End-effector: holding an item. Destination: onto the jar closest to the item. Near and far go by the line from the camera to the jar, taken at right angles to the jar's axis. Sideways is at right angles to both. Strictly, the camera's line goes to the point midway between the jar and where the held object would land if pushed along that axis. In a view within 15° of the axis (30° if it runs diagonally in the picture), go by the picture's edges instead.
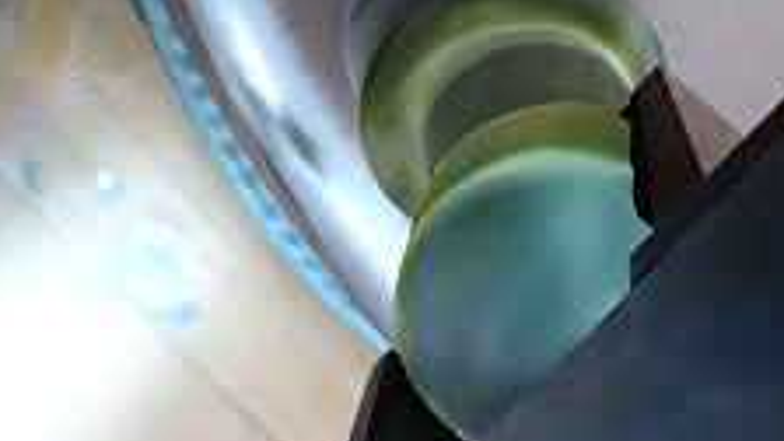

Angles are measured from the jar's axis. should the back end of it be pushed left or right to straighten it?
right
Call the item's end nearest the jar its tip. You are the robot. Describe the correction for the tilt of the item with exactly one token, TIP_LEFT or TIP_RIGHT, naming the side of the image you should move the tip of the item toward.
TIP_LEFT
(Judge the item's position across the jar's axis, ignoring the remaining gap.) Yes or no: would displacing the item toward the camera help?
Yes
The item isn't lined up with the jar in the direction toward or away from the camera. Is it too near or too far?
Too far
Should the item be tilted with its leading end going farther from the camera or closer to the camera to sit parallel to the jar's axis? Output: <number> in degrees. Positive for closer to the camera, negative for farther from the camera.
8.3
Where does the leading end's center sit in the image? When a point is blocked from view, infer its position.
(577,255)
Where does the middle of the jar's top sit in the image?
(549,181)
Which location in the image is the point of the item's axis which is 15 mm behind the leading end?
(573,302)
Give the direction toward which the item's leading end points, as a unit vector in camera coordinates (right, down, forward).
[0.02, -0.28, 0.96]
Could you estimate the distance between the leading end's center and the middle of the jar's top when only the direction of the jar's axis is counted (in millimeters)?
22
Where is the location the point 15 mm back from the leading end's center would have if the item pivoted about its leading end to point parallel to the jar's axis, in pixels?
(600,307)
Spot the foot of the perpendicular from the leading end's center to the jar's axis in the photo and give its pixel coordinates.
(577,244)
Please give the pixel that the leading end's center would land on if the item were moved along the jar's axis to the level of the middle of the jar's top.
(549,191)
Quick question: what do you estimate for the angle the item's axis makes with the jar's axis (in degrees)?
14.6
